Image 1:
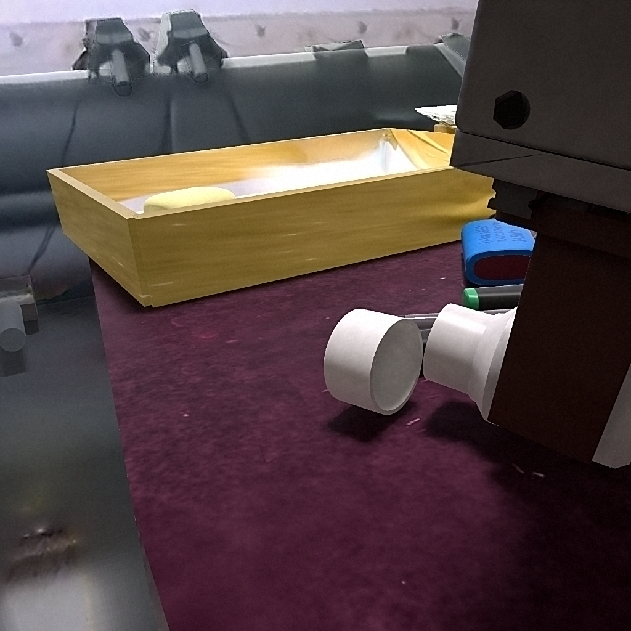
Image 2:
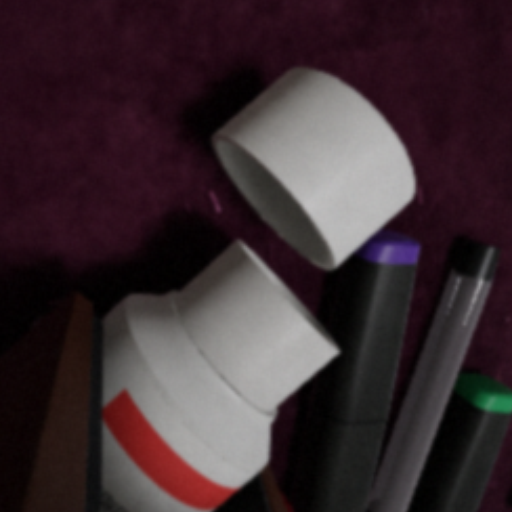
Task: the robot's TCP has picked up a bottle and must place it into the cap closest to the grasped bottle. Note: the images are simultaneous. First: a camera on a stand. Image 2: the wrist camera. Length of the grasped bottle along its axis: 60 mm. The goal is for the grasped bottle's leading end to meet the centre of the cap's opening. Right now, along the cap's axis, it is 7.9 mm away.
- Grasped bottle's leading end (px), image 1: (440, 341)
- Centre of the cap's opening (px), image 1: (397, 367)
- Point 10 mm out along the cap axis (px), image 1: (426, 374)
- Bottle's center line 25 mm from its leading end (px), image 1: (519, 367)
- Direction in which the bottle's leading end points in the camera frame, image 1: [-0.83, -0.28, 0.48]
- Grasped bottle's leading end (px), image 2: (287, 293)
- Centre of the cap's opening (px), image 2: (270, 203)
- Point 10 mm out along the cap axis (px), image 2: (226, 241)
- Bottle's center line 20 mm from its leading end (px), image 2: (201, 369)
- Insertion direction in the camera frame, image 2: [0.76, -0.65, 0.06]
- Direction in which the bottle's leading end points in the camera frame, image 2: [0.73, -0.68, -0.11]
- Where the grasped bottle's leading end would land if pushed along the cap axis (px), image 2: (322, 262)
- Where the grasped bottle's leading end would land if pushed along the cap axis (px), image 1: (418, 336)
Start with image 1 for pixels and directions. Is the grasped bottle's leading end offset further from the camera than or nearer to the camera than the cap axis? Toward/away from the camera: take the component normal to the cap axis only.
Further
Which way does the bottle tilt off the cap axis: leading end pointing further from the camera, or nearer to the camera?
Nearer
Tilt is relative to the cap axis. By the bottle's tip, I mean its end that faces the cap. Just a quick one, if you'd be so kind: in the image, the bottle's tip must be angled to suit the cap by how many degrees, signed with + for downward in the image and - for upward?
+4°
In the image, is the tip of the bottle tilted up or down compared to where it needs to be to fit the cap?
up
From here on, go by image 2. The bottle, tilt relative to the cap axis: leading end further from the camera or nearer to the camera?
Nearer
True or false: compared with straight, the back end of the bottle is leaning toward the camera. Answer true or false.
false
